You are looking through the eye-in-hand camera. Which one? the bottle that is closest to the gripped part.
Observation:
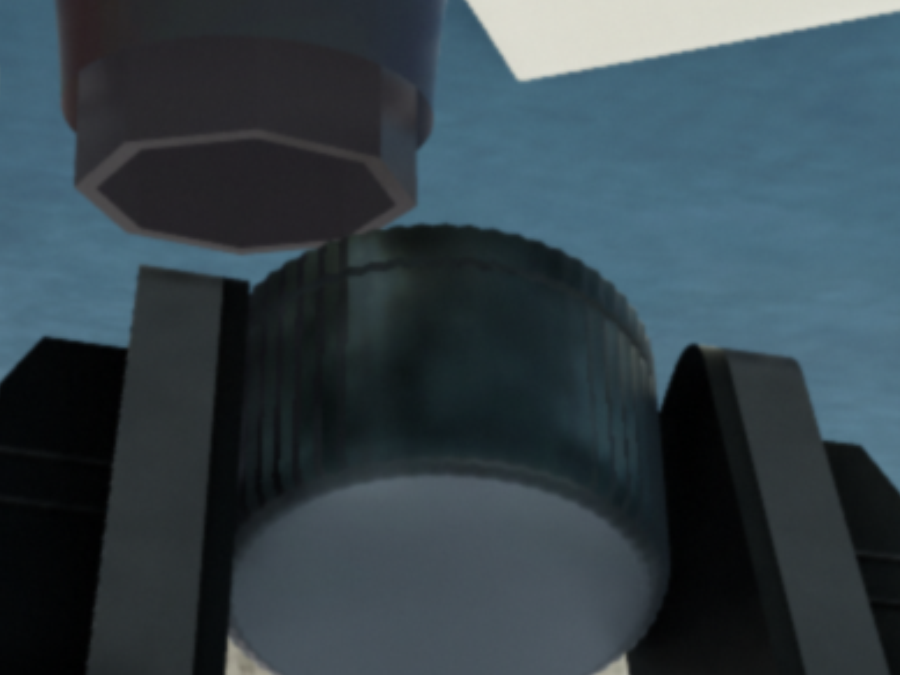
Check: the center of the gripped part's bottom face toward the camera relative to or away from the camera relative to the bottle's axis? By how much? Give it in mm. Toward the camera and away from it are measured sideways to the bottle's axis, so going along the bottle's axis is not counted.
toward, 7.6 mm
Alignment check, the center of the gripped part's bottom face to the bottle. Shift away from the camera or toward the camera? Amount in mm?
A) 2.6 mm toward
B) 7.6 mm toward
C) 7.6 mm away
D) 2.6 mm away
C
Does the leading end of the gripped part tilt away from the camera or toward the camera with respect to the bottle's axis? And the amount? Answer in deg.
away, 24°
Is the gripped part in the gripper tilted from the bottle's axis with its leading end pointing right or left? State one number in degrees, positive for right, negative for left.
0
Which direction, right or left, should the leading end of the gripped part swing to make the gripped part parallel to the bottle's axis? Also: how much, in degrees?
0°
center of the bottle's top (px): (246, 197)
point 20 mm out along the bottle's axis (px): (239, 463)
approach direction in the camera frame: [-0.02, -0.97, 0.24]
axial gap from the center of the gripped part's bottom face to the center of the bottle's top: 15.6 mm
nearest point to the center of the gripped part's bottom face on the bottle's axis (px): (240, 402)
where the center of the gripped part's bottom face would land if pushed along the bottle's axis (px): (436, 163)
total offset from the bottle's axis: 15.5 mm
